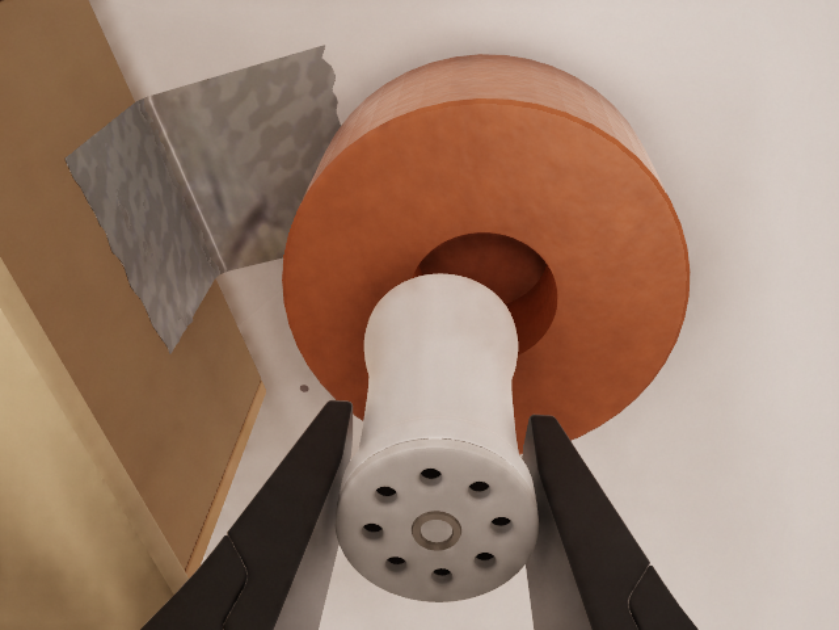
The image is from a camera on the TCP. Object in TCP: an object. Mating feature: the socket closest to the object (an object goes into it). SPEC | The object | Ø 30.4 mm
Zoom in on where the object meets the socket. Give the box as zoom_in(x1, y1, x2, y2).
zoom_in(200, 110, 690, 600)
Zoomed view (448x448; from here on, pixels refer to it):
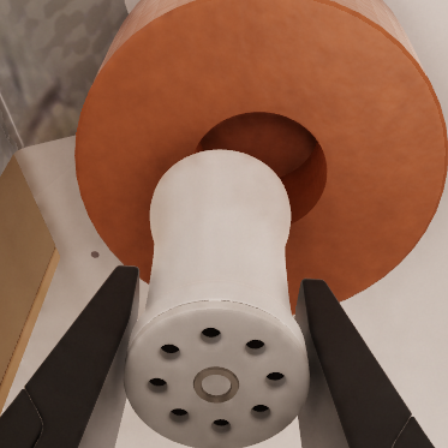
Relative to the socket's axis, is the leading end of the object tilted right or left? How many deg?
2° left
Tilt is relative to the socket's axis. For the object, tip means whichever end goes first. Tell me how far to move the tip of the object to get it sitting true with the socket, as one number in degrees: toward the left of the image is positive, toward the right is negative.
-2°
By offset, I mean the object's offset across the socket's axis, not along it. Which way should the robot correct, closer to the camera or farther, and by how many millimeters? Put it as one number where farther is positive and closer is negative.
-1.6 mm
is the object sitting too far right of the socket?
no
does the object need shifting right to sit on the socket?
yes
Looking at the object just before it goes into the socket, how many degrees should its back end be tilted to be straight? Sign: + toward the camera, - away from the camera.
-2°
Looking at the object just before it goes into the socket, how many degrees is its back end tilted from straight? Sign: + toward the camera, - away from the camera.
+2°
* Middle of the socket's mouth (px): (258, 174)
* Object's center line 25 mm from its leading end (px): (218, 273)
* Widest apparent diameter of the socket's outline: 137 px
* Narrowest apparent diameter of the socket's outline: 119 px
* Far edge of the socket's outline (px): (255, 231)
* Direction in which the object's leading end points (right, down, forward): [0.03, -0.47, 0.88]
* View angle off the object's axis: 30°
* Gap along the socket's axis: 13.5 mm
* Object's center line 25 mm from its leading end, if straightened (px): (214, 277)
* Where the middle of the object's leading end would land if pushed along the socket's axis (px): (222, 178)
